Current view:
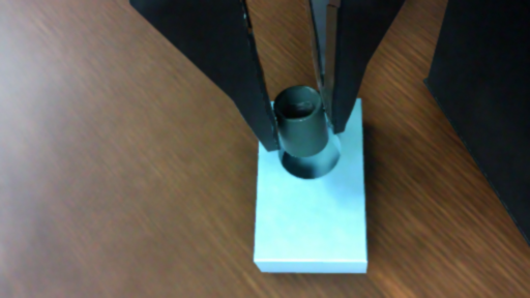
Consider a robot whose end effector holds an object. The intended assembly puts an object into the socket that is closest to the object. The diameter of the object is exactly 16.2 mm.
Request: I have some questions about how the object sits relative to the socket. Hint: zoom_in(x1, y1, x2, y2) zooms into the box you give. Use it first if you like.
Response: zoom_in(270, 80, 400, 210)
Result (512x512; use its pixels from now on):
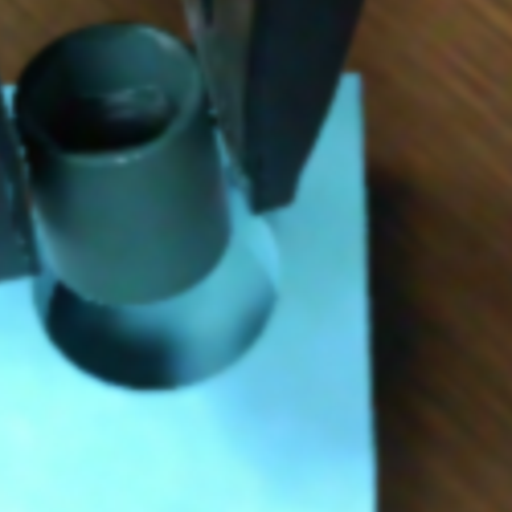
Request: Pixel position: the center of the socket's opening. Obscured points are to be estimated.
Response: (154, 275)
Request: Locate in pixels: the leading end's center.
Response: (138, 236)
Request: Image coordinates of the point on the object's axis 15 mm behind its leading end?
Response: (114, 119)
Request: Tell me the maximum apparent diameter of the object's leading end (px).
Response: 188 px
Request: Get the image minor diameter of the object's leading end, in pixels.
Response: 142 px
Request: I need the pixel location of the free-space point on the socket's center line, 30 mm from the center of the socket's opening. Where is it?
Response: (126, 115)
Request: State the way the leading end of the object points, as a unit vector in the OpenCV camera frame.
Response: [0.18, 0.62, 0.77]
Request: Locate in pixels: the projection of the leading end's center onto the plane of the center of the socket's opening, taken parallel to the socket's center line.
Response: (141, 251)
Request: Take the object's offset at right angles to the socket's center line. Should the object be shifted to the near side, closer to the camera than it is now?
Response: Yes
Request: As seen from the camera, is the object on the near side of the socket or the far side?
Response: far
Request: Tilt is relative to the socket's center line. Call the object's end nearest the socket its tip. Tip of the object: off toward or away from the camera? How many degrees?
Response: Toward, 15°
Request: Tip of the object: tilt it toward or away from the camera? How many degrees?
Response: Away, 15°
